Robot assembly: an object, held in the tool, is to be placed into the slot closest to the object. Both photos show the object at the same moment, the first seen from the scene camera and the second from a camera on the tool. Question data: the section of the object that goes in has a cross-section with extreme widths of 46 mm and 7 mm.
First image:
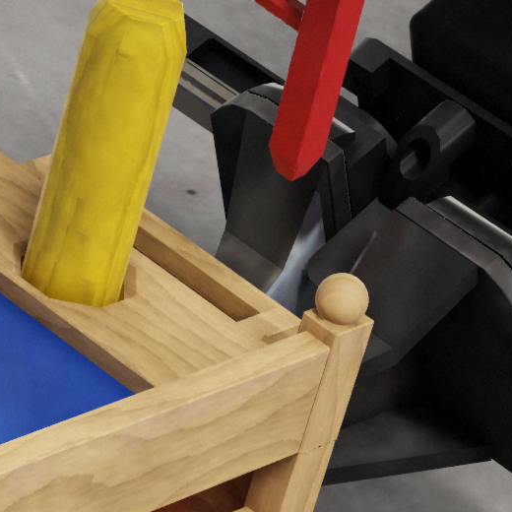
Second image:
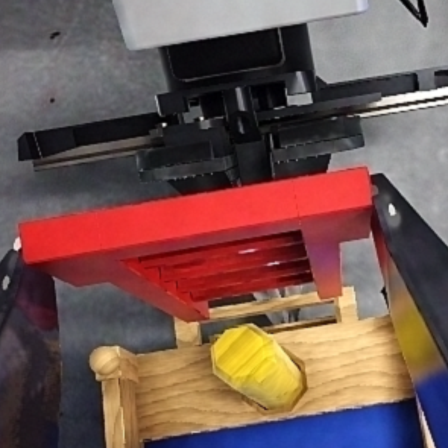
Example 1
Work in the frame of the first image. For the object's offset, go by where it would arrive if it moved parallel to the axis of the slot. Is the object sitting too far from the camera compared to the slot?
No
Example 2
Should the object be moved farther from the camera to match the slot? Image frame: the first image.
Yes
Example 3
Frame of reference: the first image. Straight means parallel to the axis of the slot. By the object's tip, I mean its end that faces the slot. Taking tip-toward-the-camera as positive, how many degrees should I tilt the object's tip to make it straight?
7 degrees
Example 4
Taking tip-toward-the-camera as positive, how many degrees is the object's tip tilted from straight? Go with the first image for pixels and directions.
-7 degrees
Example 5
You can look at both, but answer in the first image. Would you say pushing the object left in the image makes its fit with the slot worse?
No
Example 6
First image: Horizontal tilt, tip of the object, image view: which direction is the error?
Right
